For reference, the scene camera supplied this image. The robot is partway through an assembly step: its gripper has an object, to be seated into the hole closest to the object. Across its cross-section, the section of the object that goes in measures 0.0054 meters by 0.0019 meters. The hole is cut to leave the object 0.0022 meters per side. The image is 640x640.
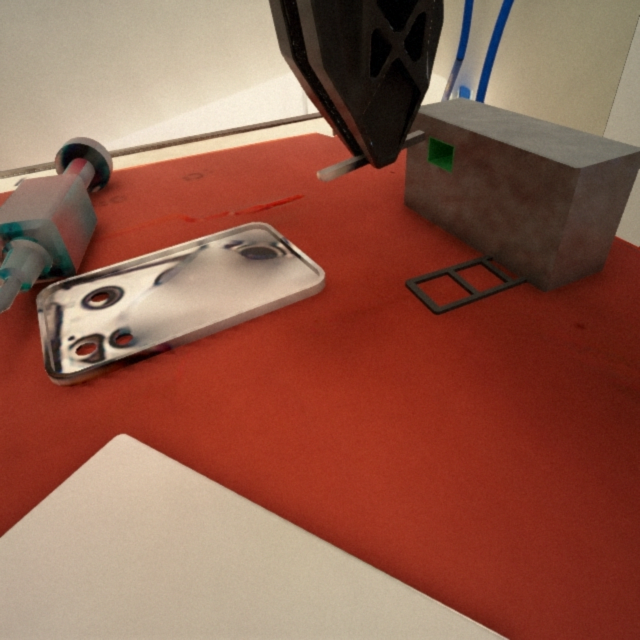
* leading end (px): (424, 133)
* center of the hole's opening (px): (440, 154)
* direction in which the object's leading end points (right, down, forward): [0.88, -0.42, 0.20]
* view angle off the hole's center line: 53°
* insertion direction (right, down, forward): [0.90, -0.31, 0.31]
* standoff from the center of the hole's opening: 2.5 mm
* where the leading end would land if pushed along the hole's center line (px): (432, 132)
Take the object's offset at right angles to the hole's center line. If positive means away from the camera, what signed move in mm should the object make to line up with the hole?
-2.0 mm
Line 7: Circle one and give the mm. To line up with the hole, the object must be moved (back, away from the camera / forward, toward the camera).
Forward, toward the camera, 2.0 mm
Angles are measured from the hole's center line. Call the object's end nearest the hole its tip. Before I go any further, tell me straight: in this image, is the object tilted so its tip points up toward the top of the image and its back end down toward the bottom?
Yes
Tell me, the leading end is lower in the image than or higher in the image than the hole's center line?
higher
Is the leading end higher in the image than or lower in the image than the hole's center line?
higher
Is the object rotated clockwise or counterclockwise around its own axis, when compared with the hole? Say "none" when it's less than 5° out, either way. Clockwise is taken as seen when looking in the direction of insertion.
counterclockwise
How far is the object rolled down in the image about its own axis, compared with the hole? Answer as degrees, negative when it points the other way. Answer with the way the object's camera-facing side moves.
-13
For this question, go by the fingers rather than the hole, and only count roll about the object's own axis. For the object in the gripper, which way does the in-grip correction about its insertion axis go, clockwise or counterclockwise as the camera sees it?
clockwise
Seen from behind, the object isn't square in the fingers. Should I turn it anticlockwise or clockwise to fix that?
clockwise
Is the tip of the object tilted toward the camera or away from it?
toward
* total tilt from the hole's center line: 9°
